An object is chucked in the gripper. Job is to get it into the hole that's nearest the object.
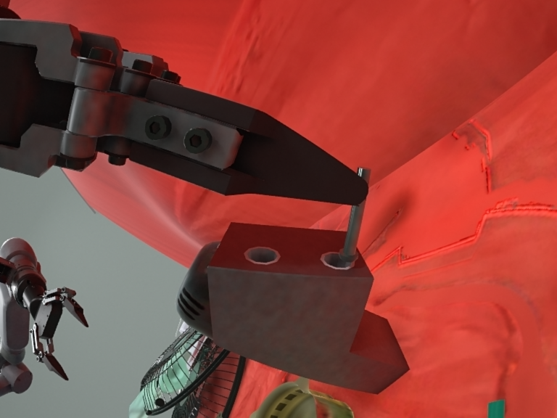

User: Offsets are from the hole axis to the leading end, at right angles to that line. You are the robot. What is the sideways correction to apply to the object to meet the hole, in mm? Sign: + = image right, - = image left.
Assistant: -3.0 mm
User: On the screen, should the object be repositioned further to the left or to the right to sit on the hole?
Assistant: It should be repositioned further to the left.
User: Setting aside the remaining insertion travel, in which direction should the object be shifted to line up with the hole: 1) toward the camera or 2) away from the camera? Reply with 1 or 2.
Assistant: 2
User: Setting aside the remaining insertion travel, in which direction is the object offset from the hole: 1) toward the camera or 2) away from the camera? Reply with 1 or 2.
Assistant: 1
